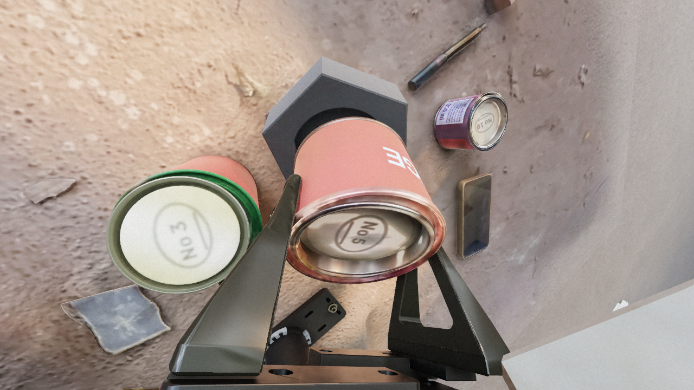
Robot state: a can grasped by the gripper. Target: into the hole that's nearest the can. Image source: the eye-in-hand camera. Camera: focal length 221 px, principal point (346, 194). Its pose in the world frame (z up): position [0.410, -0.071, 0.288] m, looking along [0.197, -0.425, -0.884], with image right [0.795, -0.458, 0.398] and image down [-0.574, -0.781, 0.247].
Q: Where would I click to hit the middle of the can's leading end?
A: (351, 171)
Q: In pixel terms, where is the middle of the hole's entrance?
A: (341, 154)
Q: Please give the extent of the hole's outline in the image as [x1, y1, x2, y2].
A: [292, 107, 388, 188]
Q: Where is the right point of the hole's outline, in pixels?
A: (388, 148)
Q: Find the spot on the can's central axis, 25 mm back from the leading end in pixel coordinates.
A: (354, 195)
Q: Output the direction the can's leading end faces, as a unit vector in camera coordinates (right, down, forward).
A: [-0.06, -0.69, 0.72]
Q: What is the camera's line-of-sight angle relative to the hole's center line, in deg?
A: 36
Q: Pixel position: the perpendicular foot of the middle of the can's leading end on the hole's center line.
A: (344, 188)
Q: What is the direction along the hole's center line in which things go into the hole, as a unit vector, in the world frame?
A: [0.49, 0.31, -0.82]
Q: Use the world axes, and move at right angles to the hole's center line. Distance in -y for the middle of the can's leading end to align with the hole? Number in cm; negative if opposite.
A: 1.2
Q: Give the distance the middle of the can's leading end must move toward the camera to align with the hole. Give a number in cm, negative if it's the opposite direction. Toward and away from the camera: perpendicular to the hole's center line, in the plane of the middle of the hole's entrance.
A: -1.6
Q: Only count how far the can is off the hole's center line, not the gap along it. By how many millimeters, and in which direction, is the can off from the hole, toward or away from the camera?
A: 16 mm toward the camera
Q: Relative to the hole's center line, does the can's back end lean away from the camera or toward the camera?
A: Toward
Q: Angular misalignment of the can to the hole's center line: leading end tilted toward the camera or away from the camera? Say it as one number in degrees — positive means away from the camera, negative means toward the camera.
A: 3
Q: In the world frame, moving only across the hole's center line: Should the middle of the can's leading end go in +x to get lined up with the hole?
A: No
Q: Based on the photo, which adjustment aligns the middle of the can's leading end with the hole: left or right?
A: Left
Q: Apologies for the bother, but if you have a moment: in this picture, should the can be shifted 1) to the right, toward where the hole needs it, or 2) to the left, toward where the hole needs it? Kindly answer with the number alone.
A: 2
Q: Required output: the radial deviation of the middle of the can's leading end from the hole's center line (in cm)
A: 1.8
